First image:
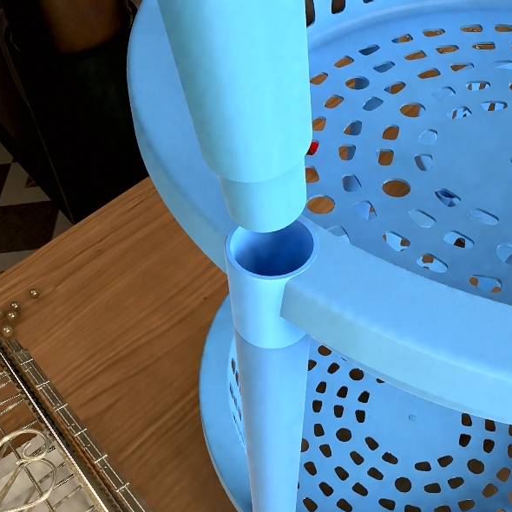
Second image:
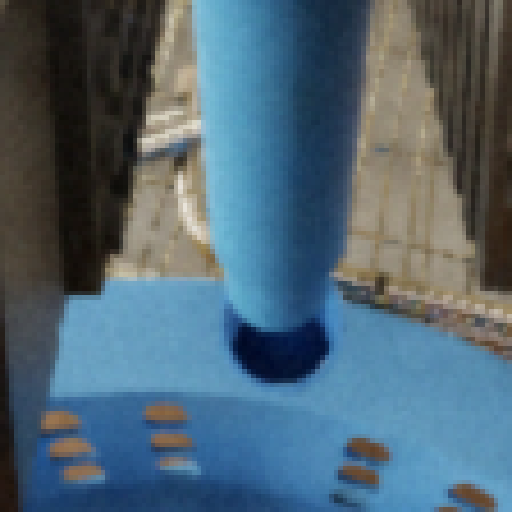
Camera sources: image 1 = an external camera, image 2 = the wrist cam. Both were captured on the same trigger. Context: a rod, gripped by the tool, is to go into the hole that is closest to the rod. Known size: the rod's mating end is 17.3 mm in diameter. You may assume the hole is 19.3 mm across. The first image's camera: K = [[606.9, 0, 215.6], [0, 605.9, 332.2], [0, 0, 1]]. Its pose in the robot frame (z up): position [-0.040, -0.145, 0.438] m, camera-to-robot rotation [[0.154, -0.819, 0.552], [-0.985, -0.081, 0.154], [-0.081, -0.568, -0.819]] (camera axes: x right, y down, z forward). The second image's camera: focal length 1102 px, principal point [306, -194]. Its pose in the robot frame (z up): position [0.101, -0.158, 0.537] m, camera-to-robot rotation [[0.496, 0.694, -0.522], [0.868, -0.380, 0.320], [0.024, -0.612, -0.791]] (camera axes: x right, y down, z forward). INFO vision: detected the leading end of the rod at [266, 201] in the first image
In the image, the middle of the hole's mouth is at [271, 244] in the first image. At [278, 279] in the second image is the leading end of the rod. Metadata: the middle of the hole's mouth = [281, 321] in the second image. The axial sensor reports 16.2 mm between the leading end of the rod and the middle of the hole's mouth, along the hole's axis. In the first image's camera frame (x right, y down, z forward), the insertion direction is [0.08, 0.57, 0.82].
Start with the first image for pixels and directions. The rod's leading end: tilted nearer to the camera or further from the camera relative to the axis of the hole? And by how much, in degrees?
further, 7°
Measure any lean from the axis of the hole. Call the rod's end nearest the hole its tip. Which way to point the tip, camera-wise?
Toward the camera.
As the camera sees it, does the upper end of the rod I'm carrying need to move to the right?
Yes
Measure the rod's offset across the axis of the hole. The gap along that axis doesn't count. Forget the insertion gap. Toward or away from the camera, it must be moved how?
Away from the camera
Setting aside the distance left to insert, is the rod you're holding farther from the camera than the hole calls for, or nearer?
Nearer
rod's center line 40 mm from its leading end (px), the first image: [238, 39]
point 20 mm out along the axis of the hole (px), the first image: [271, 179]
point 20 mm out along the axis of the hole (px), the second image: [282, 291]
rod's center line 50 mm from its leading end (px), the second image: [281, 113]
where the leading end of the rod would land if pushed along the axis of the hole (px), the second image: [277, 305]
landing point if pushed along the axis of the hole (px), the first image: [267, 252]
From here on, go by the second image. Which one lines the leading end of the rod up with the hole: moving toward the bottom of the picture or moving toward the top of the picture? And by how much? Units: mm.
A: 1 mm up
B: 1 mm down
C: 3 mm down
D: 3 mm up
C
